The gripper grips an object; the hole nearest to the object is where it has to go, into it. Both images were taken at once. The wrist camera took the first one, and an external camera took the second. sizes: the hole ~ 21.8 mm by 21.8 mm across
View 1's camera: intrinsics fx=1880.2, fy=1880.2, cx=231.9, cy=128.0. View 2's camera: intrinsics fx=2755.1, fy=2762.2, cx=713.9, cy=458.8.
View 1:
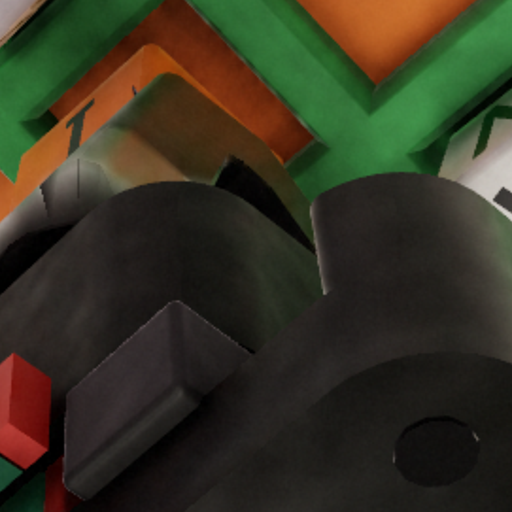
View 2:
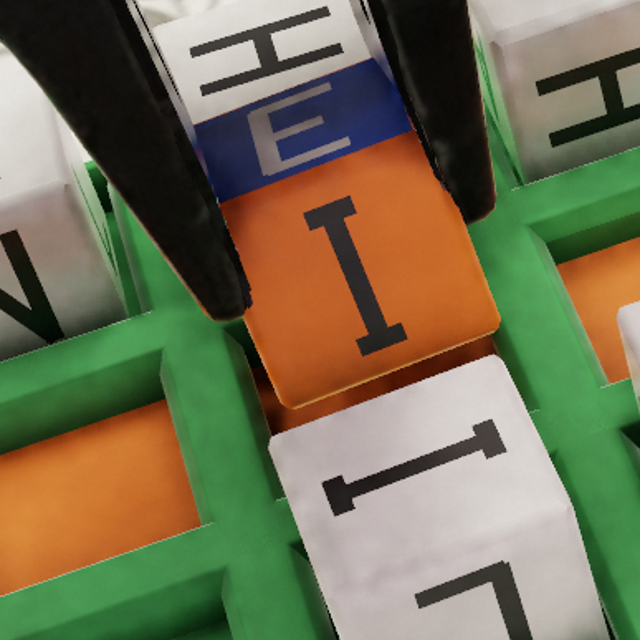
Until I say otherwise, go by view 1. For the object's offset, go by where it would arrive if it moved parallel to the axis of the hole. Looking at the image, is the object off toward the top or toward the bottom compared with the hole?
It's off toward the bottom of the image.
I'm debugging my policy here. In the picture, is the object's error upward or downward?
Downward
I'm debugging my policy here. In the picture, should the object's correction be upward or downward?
Upward
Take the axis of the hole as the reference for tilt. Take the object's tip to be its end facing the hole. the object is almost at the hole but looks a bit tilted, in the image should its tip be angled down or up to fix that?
its tip should be angled down.
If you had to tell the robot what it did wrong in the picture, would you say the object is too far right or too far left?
I'd say it's too far left.
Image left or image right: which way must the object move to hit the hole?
Image right
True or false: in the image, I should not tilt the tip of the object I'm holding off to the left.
True
